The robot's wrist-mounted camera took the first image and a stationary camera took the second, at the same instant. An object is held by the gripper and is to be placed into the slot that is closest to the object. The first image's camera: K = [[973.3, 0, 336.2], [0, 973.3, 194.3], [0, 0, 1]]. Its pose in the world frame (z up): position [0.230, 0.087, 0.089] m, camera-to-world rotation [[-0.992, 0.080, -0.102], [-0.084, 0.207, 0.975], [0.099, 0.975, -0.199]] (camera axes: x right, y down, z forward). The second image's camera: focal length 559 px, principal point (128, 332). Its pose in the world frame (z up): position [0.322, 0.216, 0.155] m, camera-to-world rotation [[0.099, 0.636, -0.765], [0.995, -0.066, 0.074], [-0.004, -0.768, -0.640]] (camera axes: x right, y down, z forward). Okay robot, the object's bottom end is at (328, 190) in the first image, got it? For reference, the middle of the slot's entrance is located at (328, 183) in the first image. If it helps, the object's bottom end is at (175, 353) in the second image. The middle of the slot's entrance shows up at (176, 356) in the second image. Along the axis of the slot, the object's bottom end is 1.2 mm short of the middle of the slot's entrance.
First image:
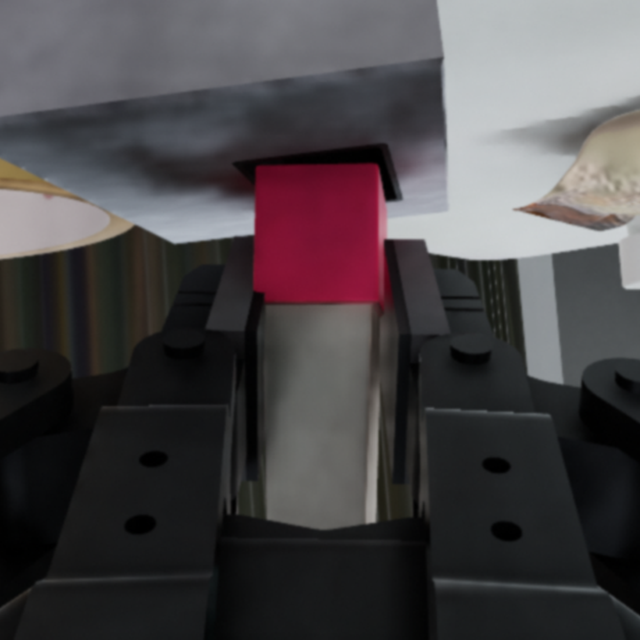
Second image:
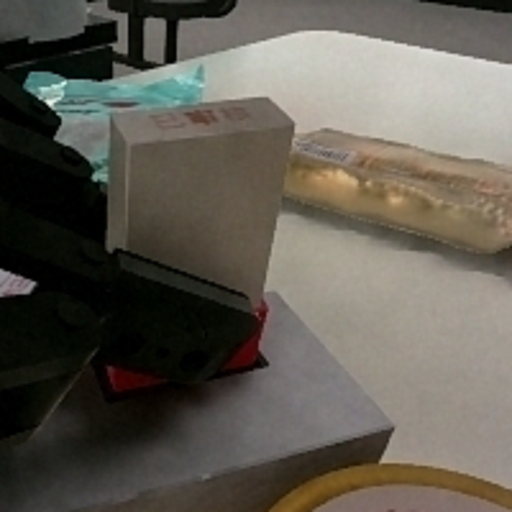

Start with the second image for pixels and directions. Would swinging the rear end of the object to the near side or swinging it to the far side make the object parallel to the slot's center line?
far side

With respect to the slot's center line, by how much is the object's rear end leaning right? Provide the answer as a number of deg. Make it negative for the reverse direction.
2

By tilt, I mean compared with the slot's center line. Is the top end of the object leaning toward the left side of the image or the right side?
Right side

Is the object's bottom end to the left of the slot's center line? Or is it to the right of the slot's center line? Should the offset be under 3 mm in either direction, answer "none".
none

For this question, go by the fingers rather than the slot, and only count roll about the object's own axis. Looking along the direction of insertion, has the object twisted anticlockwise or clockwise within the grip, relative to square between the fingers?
anticlockwise

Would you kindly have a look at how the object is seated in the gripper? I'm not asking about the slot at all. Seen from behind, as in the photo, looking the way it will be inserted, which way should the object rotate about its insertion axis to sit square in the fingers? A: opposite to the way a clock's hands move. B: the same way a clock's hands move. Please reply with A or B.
B

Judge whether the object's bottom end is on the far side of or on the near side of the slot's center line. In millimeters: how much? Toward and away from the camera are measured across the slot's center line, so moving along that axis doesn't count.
0 mm
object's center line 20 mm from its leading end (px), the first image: (328, 317)
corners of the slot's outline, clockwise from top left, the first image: (240, 164), (380, 146), (397, 199), (288, 212)
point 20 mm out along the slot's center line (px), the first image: (340, 309)
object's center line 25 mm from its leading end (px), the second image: (183, 279)
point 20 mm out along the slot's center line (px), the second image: (180, 294)
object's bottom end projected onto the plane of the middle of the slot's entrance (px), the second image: (175, 356)
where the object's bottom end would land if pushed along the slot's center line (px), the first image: (327, 183)

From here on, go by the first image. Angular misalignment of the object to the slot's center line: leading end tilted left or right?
right

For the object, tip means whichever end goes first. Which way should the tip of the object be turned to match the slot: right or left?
Left
